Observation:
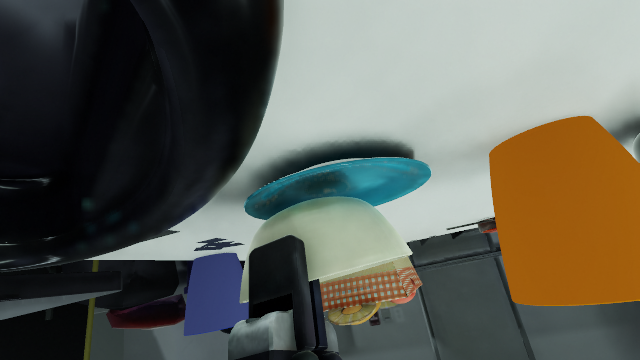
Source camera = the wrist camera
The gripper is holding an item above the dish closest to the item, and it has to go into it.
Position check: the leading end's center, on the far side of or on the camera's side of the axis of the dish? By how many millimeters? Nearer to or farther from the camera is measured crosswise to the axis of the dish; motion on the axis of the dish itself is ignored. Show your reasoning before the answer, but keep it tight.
Leading end at [309, 207], dish at [338, 197]
Gap along the axis ≈ 4.1 mm
Pushed straight in, it lands at [308, 200]
Its miss has a component of 3.1 px towards the camera
Scale that way ≈ 0.48 px/mm
Offset = 3.1 / 0.48 = 6.5 mm
Answer: Camera's side, 6.5 mm

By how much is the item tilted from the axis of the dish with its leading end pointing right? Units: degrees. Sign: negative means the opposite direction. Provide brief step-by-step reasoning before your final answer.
Leading end at [309, 207]
30 mm back along its center line: [324, 266]
If it were straight, that would be at [319, 267]
The difference has a component of 5.2 px right
At about 2.07 px/mm, that's 5.2 / 2.07 = 2.5 mm
Its back end leans asin(2.5 / 30) = 5° that way, so its leading end points left
Answer: -5

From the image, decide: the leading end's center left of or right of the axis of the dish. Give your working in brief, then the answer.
Leading end at [309, 207], dish at [338, 197]
Gap along the axis ≈ 4.1 mm
Pushed straight in, it lands at [308, 200]
Its miss has a component of 30.8 px left
Scale that way ≈ 1.89 px/mm
Offset = 30.8 / 1.89 = 16.3 mm
Answer: Left

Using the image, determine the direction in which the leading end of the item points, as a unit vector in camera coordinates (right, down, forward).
[-0.26, -0.91, 0.32]

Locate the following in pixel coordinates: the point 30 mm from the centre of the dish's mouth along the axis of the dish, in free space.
[350, 253]
